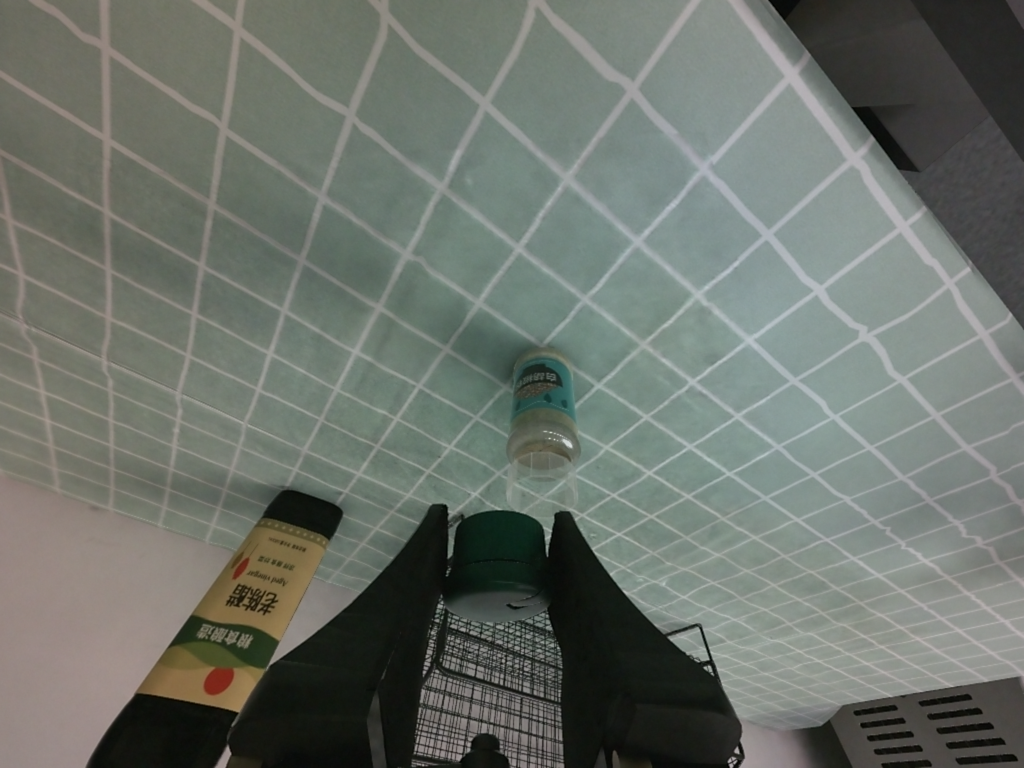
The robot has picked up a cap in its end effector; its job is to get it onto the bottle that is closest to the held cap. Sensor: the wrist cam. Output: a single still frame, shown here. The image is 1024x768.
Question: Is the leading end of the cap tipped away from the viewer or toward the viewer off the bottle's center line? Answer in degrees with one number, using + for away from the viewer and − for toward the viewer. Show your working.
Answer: Leading end at (500, 533)
20 mm back along its center line: (499, 591)
If it were straight, that would be at (494, 589)
The difference has a component of 1.8 px away from the viewer
At about 1.37 px/mm, that's 1.8 / 1.37 = 1.3 mm
Its tail end leans asin(1.3 / 20) = 4° that way, so its leading end points toward the viewer
Answer: -4
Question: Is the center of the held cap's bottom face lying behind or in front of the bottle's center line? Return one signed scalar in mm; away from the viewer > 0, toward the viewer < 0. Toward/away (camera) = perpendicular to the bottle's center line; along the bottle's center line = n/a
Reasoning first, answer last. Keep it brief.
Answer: Leading end at (500, 533), bottle at (542, 498)
Gap along the axis ≈ 21.4 mm
Pushed straight on, it lands at (504, 485)
Its miss has a component of 10.3 px toward the viewer
Scale that way ≈ 1.45 px/mm
Offset = 10.3 / 1.45 = 7.1 mm
Answer: -7.1
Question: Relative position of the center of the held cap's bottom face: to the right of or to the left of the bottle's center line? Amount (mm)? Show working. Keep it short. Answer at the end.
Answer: Leading end at (500, 533), bottle at (542, 498)
Gap along the axis ≈ 21.4 mm
Pushed straight on, it lands at (504, 485)
Its miss has a component of 37.8 px to the left
Scale that way ≈ 2.34 px/mm
Offset = 37.8 / 2.34 = 16.2 mm
Answer: 16.2 mm left
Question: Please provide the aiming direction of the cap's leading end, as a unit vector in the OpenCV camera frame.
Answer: [-0.01, -0.65, 0.76]
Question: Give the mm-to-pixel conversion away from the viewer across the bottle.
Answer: 1.4
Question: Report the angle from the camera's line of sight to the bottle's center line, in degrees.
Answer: 54
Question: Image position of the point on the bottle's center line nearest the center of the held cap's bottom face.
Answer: (542, 546)
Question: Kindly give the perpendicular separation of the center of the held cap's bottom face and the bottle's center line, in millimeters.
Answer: 17.7
